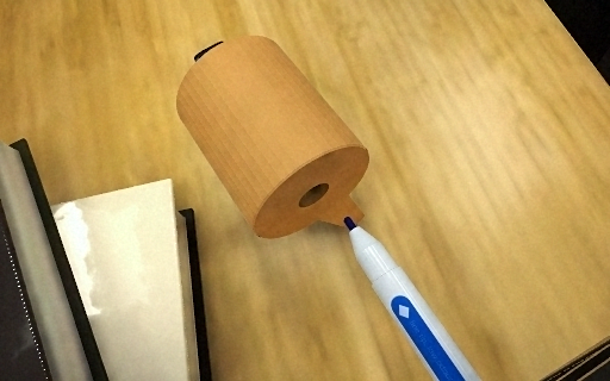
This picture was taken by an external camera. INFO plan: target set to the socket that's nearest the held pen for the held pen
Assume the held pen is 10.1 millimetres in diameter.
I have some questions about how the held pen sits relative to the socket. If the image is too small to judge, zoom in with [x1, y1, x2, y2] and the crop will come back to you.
[230, 120, 430, 320]
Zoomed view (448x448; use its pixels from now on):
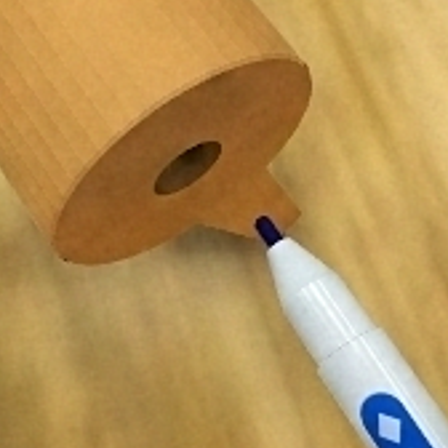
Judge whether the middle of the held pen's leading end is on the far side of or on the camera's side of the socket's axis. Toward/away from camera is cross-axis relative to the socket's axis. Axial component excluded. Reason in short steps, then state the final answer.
Leading end at (259, 218), socket at (187, 168)
Gap along the axis ≈ 11.7 mm
Pushed straight in, it lands at (211, 156)
Its miss has a component of 4.5 px away from the camera
Scale that way ≈ 2.62 px/mm
Offset = 4.5 / 2.62 = 1.7 mm
Answer: far side
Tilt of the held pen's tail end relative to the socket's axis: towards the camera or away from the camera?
towards
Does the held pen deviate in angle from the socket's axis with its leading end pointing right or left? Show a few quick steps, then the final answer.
Leading end at (259, 218)
30 mm back along its center line: (386, 402)
If it were straight, that would be at (395, 397)
The difference has a component of 10.9 px left
At about 7.9 px/mm, that's 10.9 / 7.9 = 1.4 mm
Its tail end leans asin(1.4 / 30) = 3° that way, so its leading end points right
Answer: right
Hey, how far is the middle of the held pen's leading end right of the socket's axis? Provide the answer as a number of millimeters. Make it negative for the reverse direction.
+3.8
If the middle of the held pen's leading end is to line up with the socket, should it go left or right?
left
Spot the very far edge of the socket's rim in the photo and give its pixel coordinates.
(197, 180)
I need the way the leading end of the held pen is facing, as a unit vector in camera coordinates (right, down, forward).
[-0.49, -0.75, 0.44]
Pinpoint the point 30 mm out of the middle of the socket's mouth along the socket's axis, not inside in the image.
(315, 339)
